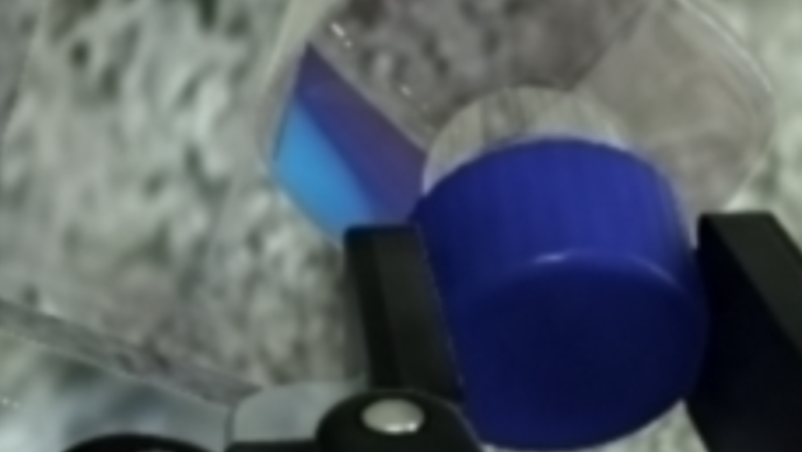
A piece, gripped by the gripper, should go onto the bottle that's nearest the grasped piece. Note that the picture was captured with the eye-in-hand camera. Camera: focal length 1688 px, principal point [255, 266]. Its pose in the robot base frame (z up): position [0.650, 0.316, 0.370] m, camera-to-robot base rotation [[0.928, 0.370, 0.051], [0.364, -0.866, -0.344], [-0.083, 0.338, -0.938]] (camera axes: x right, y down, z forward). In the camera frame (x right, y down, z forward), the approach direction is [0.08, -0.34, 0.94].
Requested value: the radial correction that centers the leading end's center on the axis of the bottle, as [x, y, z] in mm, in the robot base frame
[1.6, -2.2, 0.0]
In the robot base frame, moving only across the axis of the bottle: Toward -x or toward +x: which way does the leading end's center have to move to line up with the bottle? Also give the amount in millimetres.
+x, 2 mm
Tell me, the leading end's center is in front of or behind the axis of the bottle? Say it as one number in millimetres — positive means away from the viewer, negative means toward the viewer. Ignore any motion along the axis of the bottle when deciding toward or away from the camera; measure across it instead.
-3
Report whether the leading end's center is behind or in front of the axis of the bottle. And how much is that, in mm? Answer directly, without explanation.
In front, 3 mm
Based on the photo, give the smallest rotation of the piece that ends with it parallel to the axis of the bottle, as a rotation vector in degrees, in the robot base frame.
[-20, -14, 0]
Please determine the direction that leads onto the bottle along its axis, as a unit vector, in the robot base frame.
[0.00, 0.00, -1.00]
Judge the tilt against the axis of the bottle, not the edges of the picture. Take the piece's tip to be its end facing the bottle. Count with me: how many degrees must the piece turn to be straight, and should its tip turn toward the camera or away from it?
25 degrees, away from the camera.
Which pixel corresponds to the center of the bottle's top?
[537, 240]
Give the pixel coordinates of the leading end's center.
[540, 249]
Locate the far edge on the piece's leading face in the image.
[562, 344]
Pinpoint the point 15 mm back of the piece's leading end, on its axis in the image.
[562, 352]
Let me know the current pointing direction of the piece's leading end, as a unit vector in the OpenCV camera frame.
[-0.03, -0.70, 0.72]
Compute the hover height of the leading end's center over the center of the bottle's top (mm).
11 mm
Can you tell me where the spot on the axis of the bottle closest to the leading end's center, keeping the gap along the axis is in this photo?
[545, 272]
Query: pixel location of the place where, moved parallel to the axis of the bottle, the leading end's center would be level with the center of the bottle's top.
[533, 218]
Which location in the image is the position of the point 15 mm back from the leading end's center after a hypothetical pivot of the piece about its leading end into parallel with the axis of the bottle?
[551, 299]
